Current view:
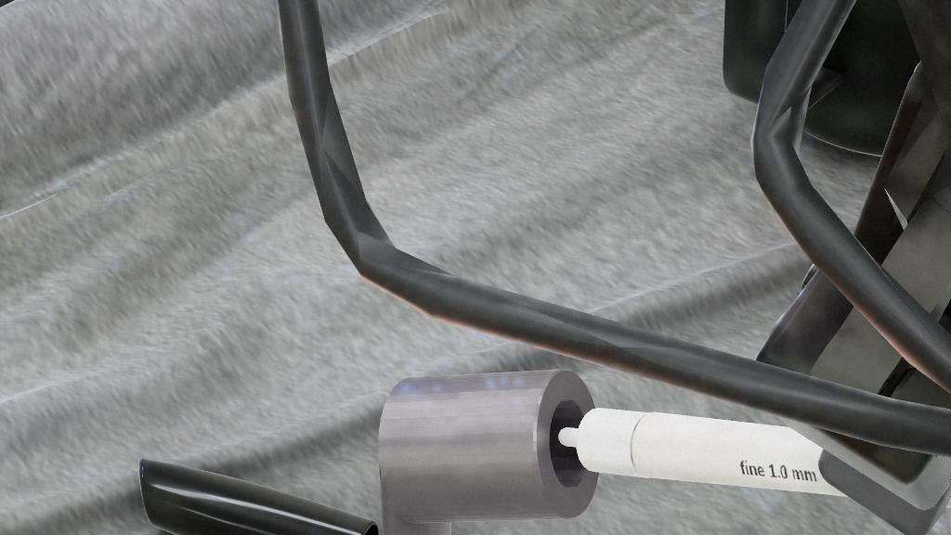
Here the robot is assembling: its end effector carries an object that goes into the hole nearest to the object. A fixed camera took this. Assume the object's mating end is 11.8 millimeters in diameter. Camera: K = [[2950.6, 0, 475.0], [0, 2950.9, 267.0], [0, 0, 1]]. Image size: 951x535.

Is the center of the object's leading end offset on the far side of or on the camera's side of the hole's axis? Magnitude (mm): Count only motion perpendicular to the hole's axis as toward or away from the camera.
Camera's side, 7.1 mm
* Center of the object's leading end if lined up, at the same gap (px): (577, 443)
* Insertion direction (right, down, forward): [-0.89, 0.06, 0.46]
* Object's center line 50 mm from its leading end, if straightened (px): (811, 425)
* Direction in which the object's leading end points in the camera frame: [-0.75, -0.04, 0.66]
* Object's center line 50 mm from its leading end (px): (778, 459)
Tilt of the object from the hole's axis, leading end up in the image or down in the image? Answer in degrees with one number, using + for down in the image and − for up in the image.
-7
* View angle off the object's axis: 50°
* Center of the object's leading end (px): (560, 436)
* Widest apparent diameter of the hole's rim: 91 px
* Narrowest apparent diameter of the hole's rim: 39 px
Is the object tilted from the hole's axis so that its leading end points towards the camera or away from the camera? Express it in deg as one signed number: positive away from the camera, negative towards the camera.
14
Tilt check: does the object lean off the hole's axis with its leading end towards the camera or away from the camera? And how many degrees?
Away, 14°
